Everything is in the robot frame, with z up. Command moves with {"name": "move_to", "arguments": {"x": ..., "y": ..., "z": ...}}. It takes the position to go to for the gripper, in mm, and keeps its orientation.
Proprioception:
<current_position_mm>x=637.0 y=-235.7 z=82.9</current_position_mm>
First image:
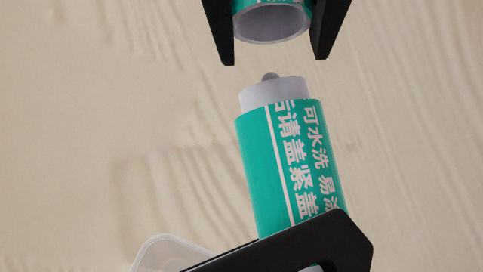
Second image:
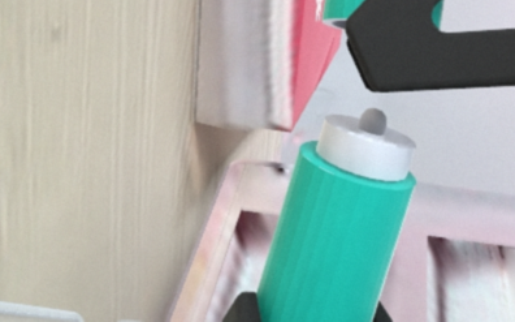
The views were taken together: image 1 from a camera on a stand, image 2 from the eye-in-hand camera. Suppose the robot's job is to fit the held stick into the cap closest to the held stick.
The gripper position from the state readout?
x=637.0 y=-235.7 z=82.9
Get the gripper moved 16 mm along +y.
{"name": "move_to", "arguments": {"x": 637.0, "y": -219.7, "z": 82.9}}
